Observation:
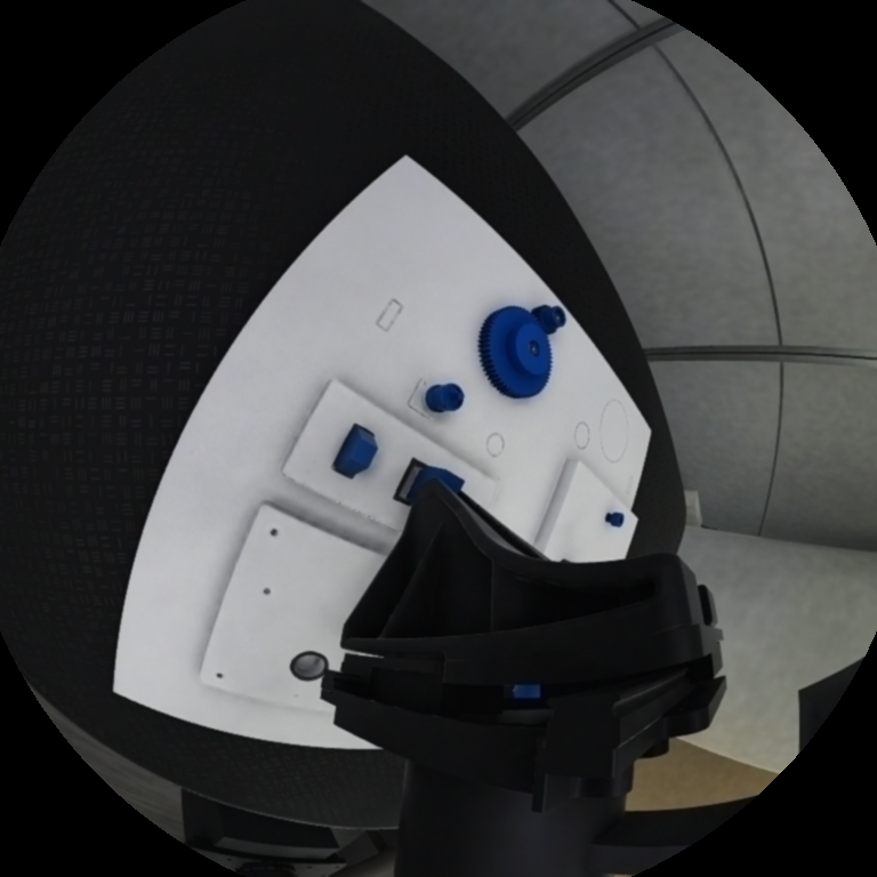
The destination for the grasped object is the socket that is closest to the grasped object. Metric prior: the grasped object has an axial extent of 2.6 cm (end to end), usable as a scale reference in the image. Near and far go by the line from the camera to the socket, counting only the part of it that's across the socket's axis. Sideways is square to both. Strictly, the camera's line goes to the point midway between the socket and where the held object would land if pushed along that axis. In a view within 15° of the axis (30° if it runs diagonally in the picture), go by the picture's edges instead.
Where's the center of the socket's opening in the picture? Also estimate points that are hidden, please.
(414, 483)
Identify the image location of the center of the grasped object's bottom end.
(418, 486)
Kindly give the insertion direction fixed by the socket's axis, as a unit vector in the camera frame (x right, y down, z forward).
[-0.53, -0.03, 0.85]
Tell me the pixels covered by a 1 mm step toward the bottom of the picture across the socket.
1.9
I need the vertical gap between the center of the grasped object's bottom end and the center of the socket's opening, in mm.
2.3
